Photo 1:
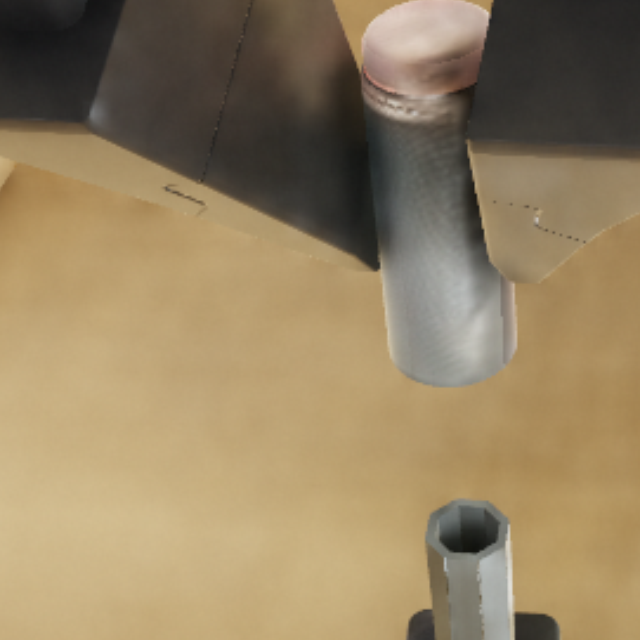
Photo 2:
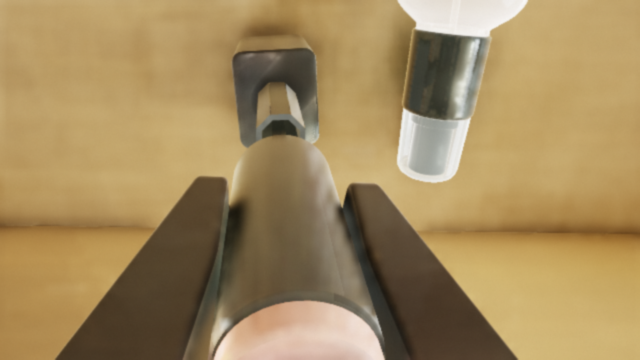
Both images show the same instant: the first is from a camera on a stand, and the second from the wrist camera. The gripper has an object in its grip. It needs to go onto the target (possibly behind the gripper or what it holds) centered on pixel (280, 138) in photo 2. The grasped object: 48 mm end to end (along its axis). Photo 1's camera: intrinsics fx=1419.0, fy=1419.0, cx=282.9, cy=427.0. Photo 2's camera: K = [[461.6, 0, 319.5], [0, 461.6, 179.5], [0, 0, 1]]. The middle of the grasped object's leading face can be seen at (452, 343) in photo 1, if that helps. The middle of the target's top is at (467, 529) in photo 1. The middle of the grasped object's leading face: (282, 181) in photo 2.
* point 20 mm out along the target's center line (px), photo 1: (460, 435)
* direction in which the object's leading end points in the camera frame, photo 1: [0.14, 0.71, 0.69]
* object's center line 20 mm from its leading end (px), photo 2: (287, 239)
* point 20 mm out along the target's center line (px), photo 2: (283, 168)
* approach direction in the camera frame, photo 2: [-0.11, -0.39, 0.91]
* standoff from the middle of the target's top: 0.0342 m
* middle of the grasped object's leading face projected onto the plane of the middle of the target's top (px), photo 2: (277, 126)
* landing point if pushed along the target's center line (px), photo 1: (465, 513)

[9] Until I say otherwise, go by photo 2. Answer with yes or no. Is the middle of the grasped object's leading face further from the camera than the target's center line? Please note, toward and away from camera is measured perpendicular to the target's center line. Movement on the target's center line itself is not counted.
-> no

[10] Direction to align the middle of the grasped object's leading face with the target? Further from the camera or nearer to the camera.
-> further

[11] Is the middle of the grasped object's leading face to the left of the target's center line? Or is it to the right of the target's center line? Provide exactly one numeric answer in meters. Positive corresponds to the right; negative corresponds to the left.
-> -0.0005

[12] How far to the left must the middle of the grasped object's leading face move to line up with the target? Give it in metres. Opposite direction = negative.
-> -0.0005
